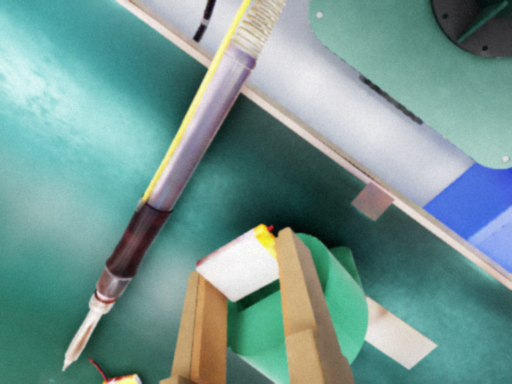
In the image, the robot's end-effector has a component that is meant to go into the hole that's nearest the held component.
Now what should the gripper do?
Swing the component's rear end 3 degrees down in the image, pivoting on its leading end. Then guide it straight in.
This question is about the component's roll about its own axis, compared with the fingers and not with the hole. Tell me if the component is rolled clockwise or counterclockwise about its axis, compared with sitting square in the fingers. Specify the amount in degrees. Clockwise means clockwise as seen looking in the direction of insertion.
counterclockwise, 8 degrees
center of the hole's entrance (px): [269, 286]
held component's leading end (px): [264, 283]
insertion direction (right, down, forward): [0.60, 0.67, 0.43]
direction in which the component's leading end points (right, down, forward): [0.55, 0.71, 0.44]
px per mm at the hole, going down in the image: 2.9
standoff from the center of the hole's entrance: 2.5 mm
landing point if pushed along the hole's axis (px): [269, 287]
